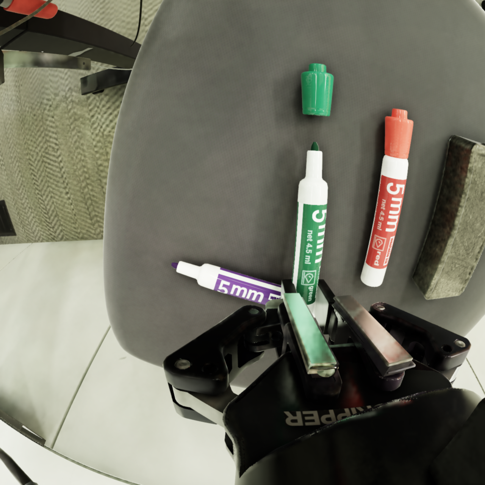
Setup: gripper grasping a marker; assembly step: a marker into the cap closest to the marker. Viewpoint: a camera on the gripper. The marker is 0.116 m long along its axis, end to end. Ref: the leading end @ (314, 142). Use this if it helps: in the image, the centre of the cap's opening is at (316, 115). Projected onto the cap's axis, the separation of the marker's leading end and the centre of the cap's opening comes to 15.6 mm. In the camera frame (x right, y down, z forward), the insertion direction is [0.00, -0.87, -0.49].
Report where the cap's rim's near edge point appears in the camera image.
(316, 115)

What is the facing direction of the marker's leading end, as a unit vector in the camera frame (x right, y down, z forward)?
[0.00, -0.94, -0.34]

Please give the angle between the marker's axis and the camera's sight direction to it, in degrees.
86.6

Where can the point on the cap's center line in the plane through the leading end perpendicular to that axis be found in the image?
(314, 141)

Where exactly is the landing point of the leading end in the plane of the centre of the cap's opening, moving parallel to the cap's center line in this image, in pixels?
(316, 115)

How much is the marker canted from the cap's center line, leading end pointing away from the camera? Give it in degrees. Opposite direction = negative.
8.8

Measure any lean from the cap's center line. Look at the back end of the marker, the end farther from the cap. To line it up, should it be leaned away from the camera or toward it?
Away

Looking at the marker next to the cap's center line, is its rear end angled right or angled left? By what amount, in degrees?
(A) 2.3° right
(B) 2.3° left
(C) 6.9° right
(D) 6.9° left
A

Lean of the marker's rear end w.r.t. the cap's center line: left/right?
right
